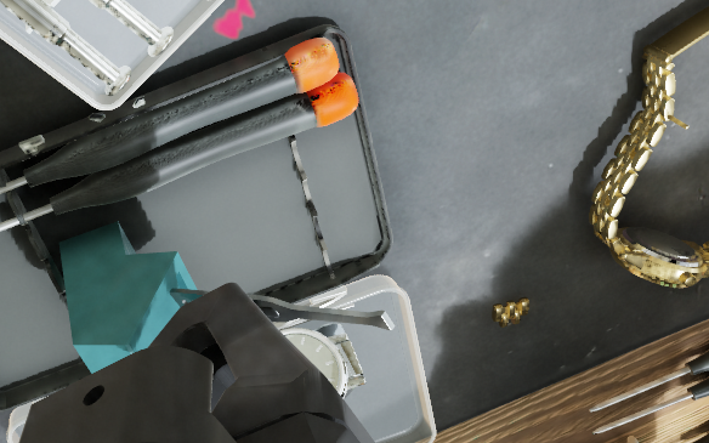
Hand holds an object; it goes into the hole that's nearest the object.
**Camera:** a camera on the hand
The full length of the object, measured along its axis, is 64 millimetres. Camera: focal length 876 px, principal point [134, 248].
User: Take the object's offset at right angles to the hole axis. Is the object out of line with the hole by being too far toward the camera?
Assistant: Yes
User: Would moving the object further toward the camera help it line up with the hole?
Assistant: No
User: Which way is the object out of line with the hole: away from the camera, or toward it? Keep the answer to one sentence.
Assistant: It is out of line toward the camera.
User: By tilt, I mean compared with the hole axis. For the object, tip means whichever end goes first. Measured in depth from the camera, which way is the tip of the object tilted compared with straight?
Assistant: Away from the camera
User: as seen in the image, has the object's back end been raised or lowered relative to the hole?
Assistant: it's been lowered.
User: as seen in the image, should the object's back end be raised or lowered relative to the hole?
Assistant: it should be raised.
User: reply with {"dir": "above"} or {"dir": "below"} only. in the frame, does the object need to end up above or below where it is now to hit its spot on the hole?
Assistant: {"dir": "above"}
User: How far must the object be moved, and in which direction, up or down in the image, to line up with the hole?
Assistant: 3 mm up
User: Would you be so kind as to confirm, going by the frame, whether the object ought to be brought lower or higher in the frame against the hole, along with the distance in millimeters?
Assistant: Higher, 3 mm
